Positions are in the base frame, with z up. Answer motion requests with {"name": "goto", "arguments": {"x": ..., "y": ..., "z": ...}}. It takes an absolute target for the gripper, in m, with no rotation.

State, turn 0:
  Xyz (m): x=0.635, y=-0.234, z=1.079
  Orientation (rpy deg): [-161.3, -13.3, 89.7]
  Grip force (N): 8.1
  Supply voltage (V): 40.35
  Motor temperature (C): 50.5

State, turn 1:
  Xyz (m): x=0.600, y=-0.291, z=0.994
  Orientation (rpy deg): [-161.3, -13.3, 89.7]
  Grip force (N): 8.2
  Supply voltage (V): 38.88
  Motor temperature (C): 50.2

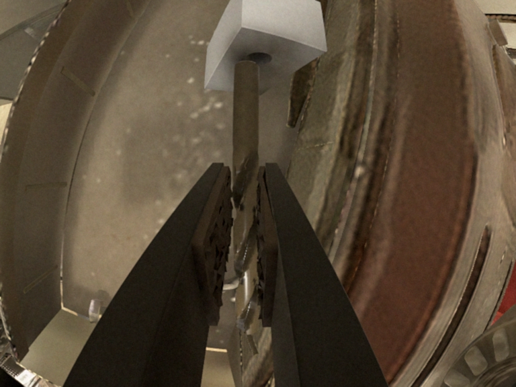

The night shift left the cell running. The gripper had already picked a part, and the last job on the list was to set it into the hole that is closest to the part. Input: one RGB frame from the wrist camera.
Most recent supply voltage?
38.88 V
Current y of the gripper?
-0.291 m
